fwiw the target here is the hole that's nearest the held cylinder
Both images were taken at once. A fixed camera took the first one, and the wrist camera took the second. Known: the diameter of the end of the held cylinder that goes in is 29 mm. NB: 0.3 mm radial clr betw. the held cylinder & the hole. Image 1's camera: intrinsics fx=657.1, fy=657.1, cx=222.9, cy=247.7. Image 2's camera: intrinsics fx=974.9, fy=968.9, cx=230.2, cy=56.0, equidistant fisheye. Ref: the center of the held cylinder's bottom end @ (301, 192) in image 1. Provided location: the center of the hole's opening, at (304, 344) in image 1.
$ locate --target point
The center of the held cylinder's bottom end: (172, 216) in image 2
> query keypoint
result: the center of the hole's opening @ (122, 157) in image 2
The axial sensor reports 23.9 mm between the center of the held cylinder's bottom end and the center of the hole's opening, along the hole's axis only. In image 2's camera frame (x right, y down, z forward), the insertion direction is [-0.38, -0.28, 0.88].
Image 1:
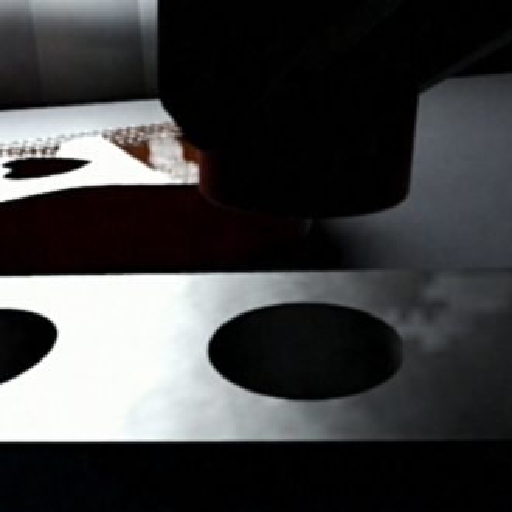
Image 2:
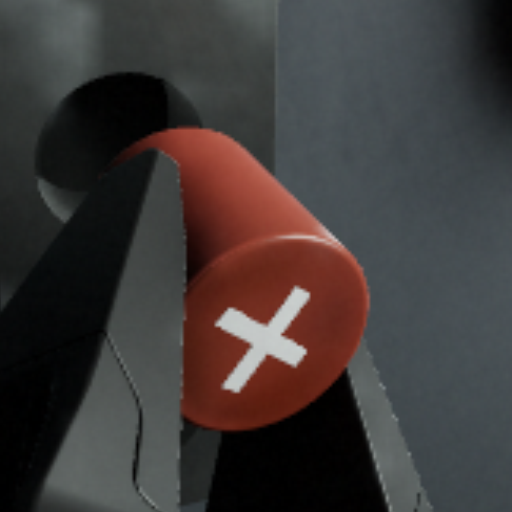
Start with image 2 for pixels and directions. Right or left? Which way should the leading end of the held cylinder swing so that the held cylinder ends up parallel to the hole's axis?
Right
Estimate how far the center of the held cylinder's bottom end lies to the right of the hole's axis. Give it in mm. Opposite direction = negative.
+0.6
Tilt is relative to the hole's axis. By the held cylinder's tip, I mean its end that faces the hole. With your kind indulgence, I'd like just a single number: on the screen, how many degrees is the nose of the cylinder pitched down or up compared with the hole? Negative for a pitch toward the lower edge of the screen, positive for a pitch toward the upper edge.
+3°
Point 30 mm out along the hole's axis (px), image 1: (303, 150)
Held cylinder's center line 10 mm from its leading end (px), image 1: (304, 119)
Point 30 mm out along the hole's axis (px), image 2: (183, 237)
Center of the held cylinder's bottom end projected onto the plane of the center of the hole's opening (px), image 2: (125, 155)
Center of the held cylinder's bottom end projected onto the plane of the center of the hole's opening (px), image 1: (302, 342)
